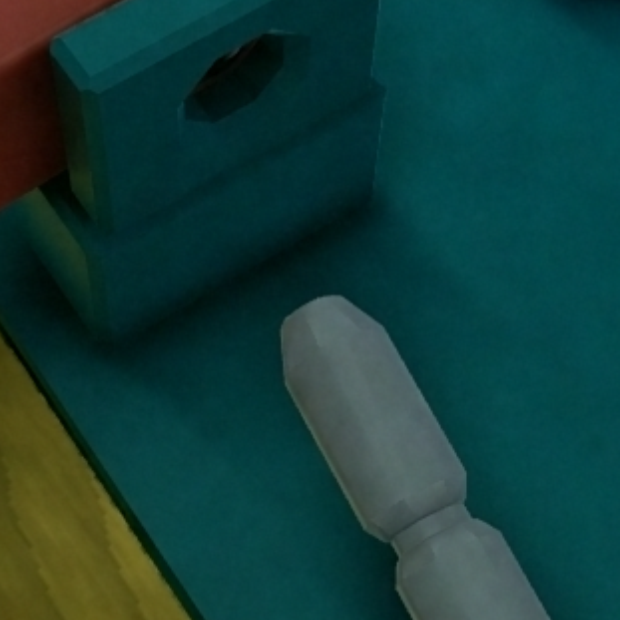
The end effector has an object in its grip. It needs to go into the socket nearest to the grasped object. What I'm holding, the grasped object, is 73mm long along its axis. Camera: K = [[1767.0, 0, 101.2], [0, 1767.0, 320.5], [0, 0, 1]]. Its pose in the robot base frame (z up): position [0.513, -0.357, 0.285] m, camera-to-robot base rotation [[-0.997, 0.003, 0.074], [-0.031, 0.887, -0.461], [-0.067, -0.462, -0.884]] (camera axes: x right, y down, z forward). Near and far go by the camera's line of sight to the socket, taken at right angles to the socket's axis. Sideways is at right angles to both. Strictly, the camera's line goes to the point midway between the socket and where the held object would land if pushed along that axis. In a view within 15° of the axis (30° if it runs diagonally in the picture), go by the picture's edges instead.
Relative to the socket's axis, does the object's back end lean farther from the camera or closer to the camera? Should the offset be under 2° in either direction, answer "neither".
Farther
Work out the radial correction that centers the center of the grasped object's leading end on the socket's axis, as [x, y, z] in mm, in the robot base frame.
[-5.2, -3.3, 1.8]
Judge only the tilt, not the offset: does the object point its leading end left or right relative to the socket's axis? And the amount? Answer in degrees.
Right, 7°
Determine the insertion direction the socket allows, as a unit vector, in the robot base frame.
[0.53, -0.85, 0.01]
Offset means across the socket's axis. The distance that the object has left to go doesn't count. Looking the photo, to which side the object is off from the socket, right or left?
Left
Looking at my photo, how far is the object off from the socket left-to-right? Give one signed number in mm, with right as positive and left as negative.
-6.4 mm
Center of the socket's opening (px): (243, 89)
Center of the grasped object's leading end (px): (308, 311)
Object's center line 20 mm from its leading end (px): (437, 542)
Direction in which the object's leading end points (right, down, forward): [-0.43, -0.85, 0.31]
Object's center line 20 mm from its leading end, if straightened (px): (463, 520)
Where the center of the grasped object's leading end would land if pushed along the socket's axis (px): (179, 136)
